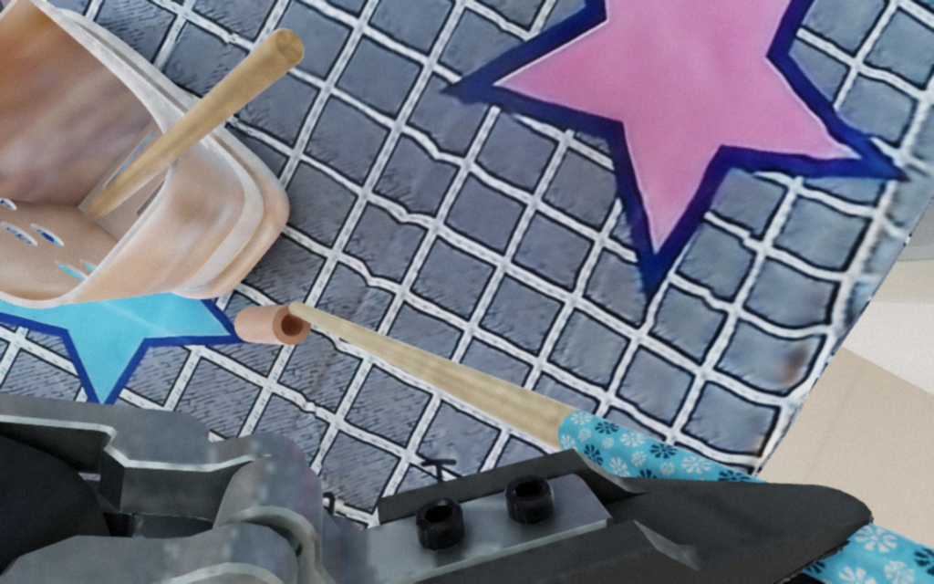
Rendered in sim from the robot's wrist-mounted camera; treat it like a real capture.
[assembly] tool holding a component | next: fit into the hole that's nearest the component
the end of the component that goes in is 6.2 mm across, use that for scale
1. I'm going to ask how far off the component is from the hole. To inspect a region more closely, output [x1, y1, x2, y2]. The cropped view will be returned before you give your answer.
[240, 270, 340, 370]
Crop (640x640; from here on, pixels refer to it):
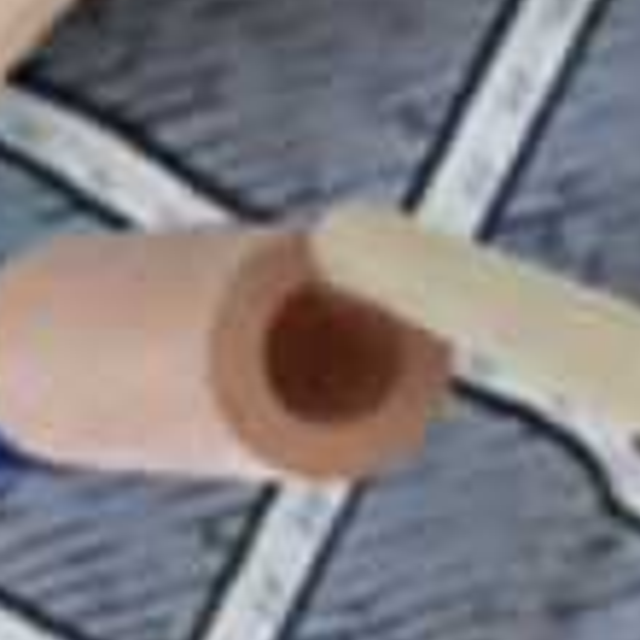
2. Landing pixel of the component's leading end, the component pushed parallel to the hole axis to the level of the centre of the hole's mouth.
(344, 241)
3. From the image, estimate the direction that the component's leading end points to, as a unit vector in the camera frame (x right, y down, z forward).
[-0.58, -0.13, 0.80]
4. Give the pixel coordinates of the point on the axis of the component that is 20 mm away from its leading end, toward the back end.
(460, 290)
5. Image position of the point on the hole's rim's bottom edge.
(334, 428)
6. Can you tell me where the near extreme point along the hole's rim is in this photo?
(261, 354)
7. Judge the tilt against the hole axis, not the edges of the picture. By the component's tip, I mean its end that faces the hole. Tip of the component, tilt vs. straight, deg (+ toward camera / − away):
-4°
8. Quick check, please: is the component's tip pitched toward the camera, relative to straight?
No
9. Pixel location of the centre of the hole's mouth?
(334, 352)
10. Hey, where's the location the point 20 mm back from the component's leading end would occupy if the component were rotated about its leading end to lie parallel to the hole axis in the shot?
(483, 234)
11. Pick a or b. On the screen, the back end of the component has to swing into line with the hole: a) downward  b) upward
b
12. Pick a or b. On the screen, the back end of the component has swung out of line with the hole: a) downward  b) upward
a
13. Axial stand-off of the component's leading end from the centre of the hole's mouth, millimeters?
0.9 mm
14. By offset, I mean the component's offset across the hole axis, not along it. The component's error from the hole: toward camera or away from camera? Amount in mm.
Away from camera, 0.7 mm.
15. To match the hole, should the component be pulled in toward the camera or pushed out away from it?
Pulled in
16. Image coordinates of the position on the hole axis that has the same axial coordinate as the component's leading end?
(339, 352)
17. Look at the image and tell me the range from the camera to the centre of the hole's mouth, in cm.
24.5 cm
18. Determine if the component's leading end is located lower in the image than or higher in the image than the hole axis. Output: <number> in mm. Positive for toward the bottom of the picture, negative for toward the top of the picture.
-7.2
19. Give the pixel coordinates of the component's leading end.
(349, 241)
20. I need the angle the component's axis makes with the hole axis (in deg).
10
